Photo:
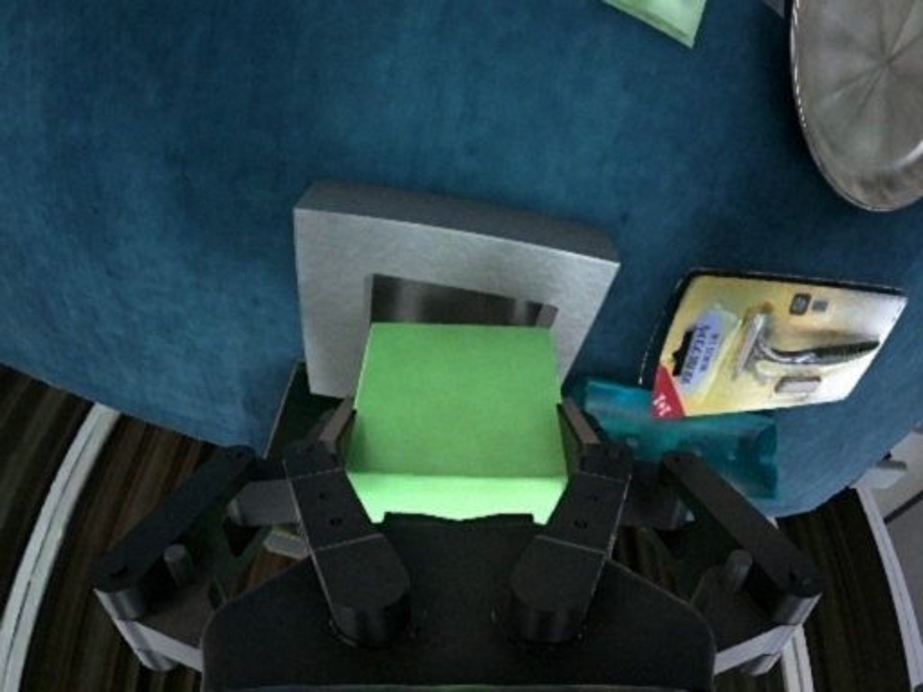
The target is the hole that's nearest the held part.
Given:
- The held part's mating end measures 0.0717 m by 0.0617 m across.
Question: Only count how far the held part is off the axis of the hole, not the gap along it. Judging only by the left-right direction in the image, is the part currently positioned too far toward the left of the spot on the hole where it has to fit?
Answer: No
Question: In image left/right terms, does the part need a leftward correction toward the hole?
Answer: Yes
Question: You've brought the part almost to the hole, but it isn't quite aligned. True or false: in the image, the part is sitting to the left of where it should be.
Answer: False
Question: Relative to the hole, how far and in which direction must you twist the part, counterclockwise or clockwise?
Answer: Twist it 9° clockwise.
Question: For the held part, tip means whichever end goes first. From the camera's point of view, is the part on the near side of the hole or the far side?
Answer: The far side.
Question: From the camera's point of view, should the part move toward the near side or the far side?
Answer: Toward the near side.
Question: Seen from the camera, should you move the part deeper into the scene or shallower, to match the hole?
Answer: Shallower
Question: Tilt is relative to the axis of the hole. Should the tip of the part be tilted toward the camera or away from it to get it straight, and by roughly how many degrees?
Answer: Away from the camera, 2°
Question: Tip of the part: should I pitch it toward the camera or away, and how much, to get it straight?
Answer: Away, 2°
